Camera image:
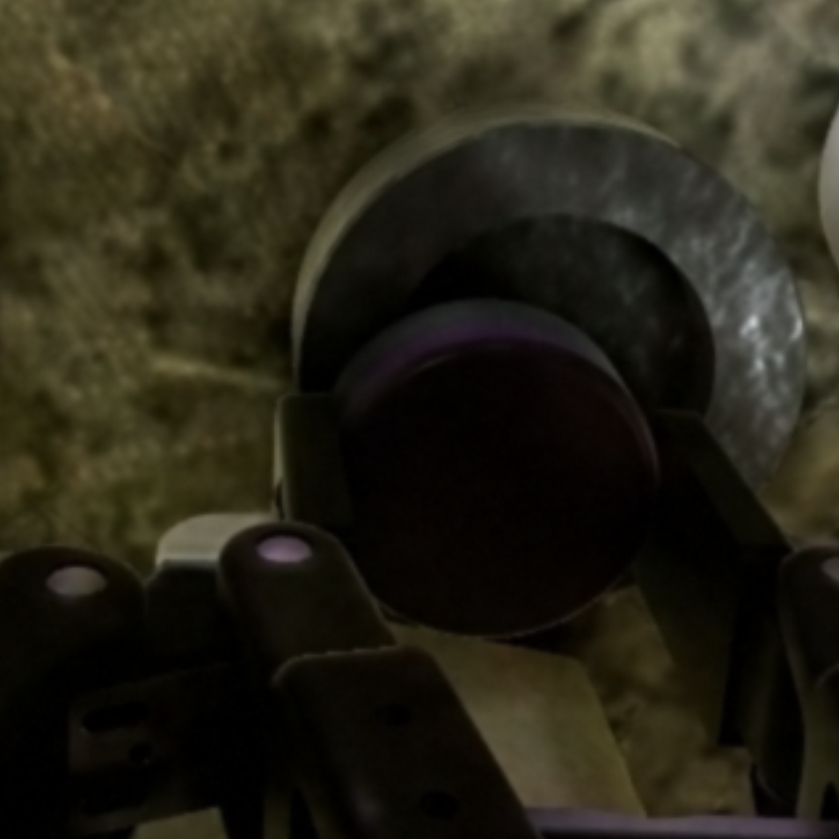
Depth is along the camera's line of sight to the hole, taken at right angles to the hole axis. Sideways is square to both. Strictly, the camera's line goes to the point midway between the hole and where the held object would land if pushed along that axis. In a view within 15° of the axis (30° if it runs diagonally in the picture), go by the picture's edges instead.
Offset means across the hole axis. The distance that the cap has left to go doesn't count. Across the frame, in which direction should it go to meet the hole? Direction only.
right
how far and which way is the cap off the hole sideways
12.3 mm left
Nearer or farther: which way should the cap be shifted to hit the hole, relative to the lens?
Nearer
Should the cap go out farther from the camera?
No
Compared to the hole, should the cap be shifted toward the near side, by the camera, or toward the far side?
Toward the near side, 4.1 mm.
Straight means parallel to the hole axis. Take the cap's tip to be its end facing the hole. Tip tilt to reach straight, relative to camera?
4° away from the camera.
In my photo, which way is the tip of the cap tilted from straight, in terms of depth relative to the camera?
Toward the camera
